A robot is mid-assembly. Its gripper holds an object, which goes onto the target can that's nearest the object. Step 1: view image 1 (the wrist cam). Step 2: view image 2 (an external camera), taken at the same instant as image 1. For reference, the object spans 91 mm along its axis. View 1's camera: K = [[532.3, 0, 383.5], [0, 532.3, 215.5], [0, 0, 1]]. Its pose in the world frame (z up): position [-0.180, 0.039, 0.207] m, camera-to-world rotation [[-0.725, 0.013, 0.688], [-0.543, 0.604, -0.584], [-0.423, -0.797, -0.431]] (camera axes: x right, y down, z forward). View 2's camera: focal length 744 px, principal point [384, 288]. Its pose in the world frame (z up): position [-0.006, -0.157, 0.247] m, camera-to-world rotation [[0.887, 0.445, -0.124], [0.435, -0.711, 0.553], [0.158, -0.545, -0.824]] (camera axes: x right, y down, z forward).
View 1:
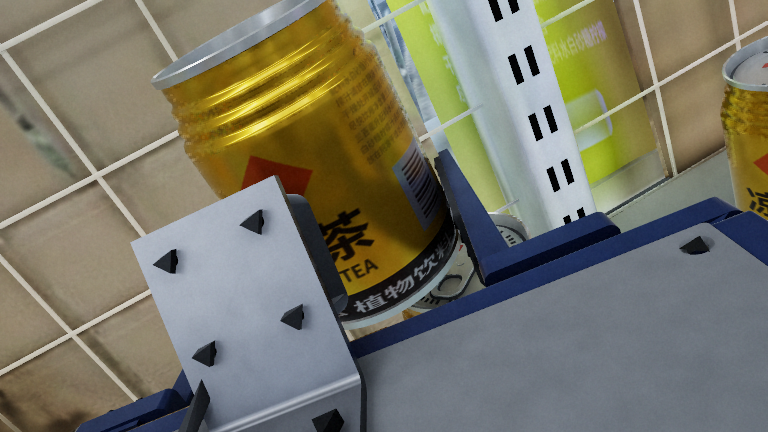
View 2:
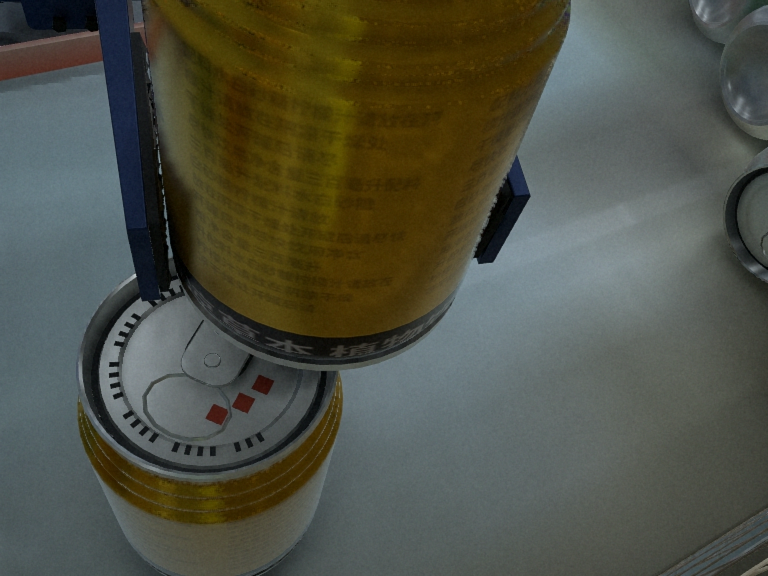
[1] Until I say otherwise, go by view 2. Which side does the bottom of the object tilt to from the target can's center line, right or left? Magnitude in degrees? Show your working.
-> Bottom at [321, 244]
50 mm back along its center line: [346, 66]
If it were straight, that would be at [347, 72]
The difference has a component of 0.0 px right
At about 5.8 px/mm, that's 0.0 / 5.8 = 0.0 mm
Its top leans asin(0.0 / 50) = 0° that way
So: 0°
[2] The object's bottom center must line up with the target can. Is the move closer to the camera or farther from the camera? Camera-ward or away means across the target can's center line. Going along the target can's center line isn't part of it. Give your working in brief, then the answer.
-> View 2: bottom at [321, 244], target can at [211, 353]
View 1: bottom at [377, 263], target can at [457, 255]
Let g be the gap along the axis, d the offset away from view 2's camera, and s the offset to the right in view 2
s ≈ 23.3 mm
In view 2 it looks 22.4 mm out along the axis: 0.47 g + 0.87 d - 0.12 s = 22.4
In view 1 it looks 9.8 mm out along the axis: 0.84 g - 0.52 d + 0.14 s = 9.8
Solving: g = 19.3 mm, d = 18.6 mm
So: Closer
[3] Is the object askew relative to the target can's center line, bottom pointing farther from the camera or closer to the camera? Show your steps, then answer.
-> Bottom at [321, 244]
50 mm back along its center line: [346, 66]
If it were straight, that would be at [347, 72]
The difference has a component of 6.3 px farther from the camera
At about 3.93 px/mm, that's 6.3 / 3.93 = 1.6 mm
Its top leans asin(1.6 / 50) = 2° that way, so its bottom points closer to the camera
So: Closer
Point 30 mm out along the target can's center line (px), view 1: [428, 194]
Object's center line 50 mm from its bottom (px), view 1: [310, 148]
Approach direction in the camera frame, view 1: [0.42, 0.80, 0.43]
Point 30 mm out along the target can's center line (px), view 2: [207, 281]
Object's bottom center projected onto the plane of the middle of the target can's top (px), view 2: [314, 290]
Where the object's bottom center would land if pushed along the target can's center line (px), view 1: [399, 301]
